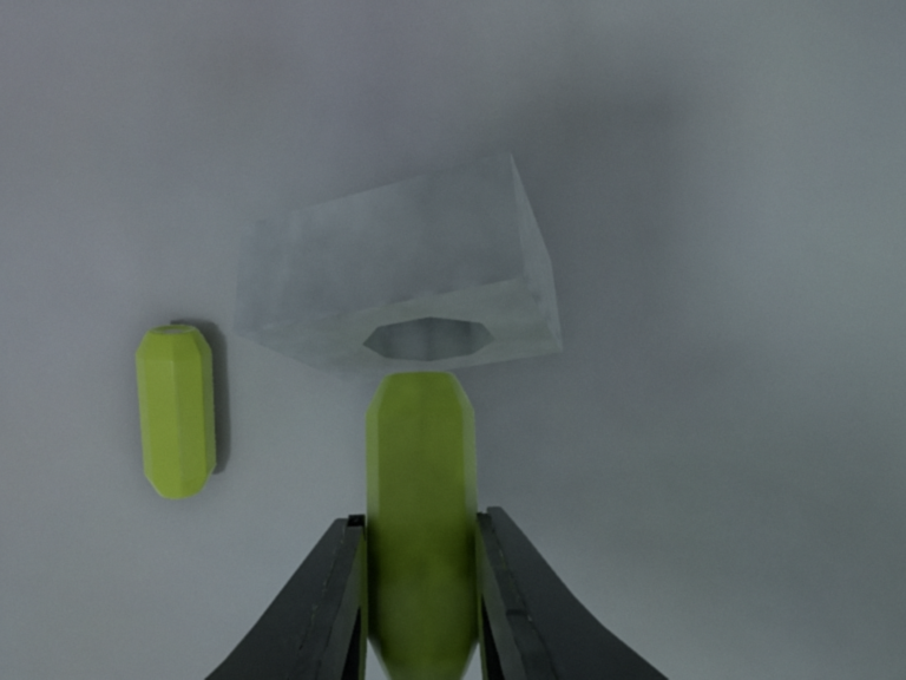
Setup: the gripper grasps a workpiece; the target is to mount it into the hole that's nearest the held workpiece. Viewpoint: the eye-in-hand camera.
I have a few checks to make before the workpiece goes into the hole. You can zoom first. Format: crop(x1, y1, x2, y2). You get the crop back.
crop(110, 130, 660, 680)
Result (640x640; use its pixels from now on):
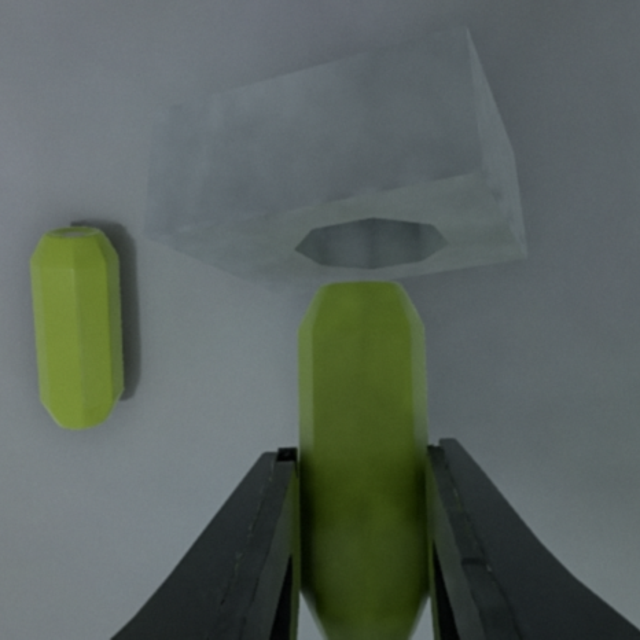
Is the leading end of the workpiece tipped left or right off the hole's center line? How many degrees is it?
Right, 1 deg
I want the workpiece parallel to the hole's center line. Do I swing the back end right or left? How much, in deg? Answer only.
Right, 1 deg
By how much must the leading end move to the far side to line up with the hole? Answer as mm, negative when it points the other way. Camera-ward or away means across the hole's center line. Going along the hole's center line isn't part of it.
-2
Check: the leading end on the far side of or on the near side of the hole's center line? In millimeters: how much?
Far side, 2 mm
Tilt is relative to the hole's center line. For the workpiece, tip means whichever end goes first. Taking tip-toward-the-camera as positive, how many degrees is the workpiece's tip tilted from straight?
11 degrees
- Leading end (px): (360, 284)
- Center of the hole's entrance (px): (372, 246)
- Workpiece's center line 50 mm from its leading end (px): (368, 620)
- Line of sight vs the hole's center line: 71 deg
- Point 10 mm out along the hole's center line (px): (375, 307)
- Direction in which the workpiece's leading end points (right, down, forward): [-0.03, -0.99, 0.14]
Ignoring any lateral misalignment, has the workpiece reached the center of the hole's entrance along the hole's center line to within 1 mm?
No
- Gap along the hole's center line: 6 mm
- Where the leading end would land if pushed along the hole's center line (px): (359, 250)
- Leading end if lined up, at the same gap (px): (374, 280)
